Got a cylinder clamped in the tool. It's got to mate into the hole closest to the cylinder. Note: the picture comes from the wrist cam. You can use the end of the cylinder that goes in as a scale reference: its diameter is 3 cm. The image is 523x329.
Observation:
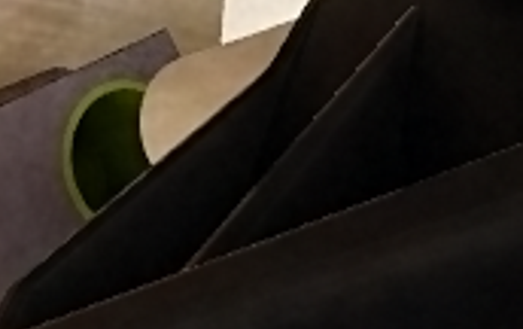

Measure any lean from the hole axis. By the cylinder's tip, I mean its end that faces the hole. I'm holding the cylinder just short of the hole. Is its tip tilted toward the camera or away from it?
Away from the camera.
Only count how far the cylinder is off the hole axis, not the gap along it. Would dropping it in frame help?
Yes
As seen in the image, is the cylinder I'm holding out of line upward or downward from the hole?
upward
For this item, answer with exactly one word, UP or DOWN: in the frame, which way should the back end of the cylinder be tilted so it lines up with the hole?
UP
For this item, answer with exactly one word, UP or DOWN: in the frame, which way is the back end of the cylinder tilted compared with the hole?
DOWN
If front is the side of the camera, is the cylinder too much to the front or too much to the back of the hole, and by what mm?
Too much to the back, 3.8 mm.
